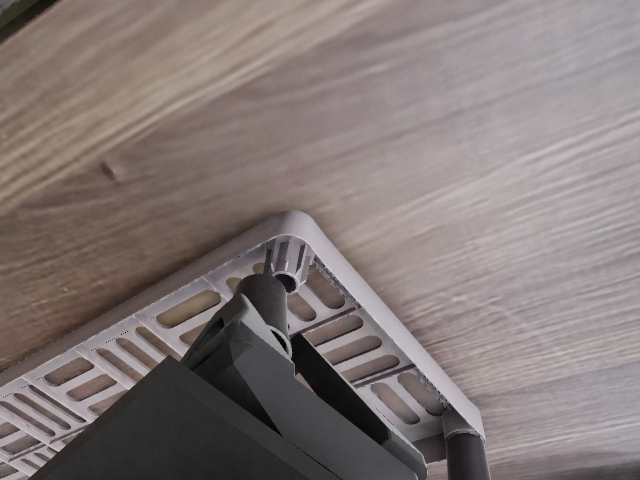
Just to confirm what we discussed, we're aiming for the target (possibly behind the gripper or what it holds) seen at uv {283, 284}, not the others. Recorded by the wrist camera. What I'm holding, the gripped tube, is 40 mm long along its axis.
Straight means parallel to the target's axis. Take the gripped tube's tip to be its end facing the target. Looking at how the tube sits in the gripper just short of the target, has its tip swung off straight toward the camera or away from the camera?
Its tip has swung 12° away from the camera.

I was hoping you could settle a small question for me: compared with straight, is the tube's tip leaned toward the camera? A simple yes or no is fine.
No

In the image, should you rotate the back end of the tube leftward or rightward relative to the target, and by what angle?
Leftward, 5°

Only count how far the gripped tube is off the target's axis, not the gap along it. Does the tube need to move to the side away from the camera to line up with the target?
No

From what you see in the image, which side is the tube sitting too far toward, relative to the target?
The left
